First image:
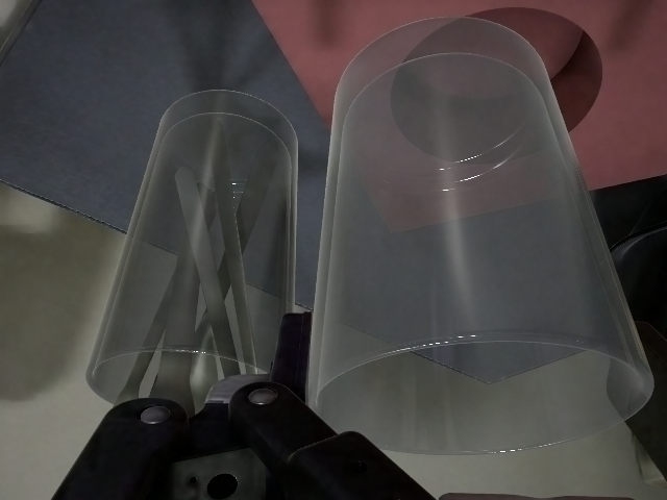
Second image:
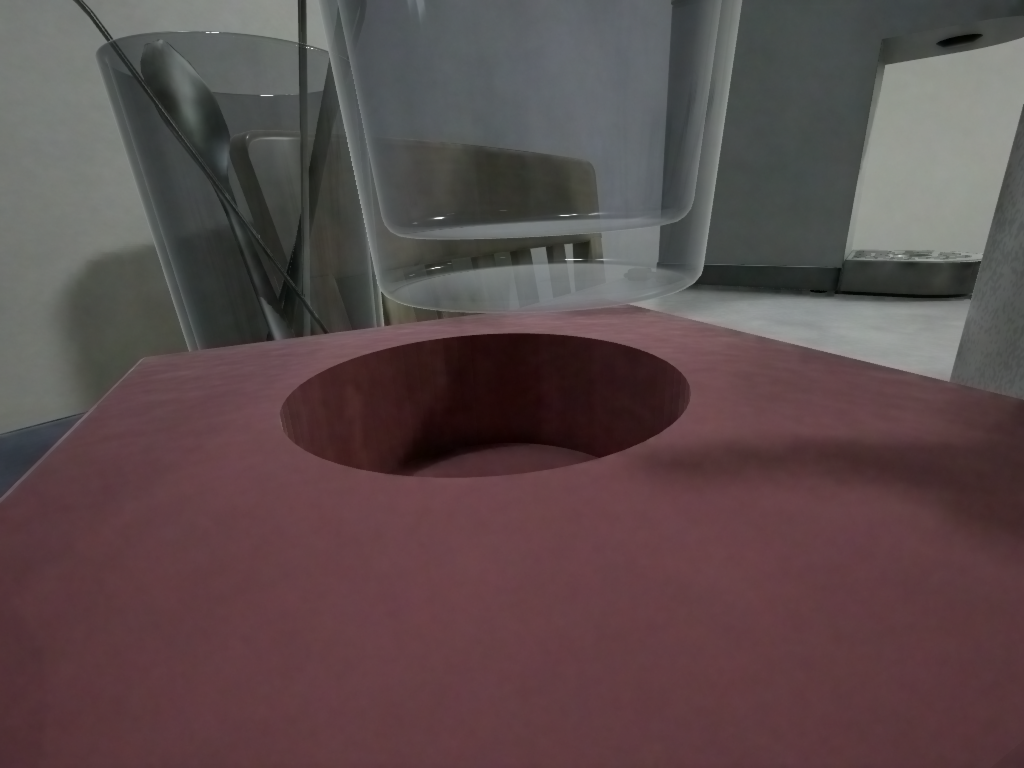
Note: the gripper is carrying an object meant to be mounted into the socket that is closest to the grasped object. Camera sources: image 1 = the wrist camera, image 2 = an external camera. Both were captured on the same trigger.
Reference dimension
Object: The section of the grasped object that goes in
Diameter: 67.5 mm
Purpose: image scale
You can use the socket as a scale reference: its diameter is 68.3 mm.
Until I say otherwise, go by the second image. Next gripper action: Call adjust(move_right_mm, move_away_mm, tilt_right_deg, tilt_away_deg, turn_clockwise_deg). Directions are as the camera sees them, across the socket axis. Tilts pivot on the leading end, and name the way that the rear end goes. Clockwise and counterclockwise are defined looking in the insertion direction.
adjust(-10.4, -20.7, 1, 1, 0)
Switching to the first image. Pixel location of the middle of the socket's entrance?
(493, 96)
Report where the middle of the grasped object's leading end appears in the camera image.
(438, 100)
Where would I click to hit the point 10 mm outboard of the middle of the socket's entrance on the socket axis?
(496, 117)
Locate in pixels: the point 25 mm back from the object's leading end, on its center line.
(445, 162)
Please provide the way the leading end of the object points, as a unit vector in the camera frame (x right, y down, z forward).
[0.01, -0.84, 0.54]
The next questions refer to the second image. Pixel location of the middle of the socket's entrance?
(487, 379)
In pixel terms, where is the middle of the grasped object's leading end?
(537, 282)
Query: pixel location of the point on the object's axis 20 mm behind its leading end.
(533, 178)
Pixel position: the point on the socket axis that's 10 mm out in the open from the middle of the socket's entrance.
(484, 324)
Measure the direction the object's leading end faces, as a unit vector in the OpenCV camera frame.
[0.05, 0.94, 0.35]
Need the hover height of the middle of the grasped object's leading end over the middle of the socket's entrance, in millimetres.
13.9
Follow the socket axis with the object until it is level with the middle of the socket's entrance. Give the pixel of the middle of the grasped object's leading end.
(539, 346)
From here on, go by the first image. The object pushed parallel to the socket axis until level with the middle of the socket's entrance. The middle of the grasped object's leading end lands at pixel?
(435, 69)
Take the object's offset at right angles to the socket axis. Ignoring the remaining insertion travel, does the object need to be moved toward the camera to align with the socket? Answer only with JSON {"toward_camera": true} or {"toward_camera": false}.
{"toward_camera": false}
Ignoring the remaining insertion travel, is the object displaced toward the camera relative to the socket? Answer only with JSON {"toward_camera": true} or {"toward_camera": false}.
{"toward_camera": true}
